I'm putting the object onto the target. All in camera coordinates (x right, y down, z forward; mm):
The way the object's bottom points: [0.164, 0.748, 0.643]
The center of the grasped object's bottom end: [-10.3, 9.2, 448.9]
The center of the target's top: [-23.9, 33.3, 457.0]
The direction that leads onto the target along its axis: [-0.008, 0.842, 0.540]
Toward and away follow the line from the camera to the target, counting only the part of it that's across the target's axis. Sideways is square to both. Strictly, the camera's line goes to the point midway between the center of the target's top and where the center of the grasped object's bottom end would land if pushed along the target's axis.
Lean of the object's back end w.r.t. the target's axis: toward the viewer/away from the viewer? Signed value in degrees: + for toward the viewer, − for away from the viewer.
8
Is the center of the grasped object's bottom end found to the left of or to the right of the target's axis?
Right
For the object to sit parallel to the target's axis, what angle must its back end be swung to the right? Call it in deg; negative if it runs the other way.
10
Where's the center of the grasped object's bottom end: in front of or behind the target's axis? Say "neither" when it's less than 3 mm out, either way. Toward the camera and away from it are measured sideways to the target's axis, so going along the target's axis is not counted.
Behind
